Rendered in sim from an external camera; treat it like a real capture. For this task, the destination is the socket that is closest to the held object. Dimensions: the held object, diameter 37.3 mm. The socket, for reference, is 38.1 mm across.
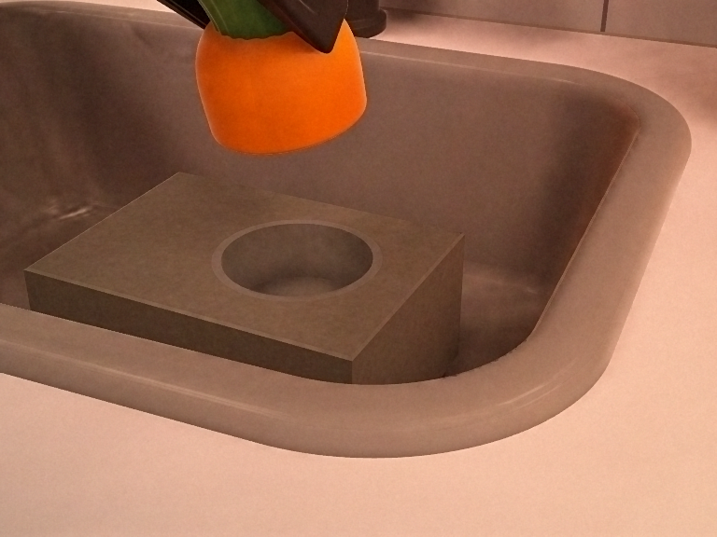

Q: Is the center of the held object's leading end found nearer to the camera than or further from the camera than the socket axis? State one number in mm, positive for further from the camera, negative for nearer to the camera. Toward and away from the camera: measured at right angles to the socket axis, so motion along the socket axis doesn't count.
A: 0.4

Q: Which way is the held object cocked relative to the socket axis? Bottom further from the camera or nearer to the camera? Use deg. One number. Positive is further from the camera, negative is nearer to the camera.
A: 7

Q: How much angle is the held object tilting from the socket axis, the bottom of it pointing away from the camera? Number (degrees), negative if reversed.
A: 7

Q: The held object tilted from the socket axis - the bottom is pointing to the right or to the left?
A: Right

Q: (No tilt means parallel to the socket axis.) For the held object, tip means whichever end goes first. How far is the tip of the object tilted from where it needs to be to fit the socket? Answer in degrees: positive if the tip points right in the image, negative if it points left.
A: +10°

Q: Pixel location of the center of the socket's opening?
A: (296, 257)

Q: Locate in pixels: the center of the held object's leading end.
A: (288, 114)

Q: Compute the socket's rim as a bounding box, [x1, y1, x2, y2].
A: [221, 223, 373, 296]

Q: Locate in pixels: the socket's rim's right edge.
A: (373, 255)

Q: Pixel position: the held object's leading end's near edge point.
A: (291, 153)

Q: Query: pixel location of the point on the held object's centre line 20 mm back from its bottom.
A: (270, 34)

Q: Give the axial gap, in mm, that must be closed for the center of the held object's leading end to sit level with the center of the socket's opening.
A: 37.7 mm

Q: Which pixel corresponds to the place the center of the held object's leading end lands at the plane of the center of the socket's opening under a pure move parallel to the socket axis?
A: (293, 257)

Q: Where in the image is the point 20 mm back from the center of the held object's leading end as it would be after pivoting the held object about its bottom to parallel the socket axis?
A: (285, 29)
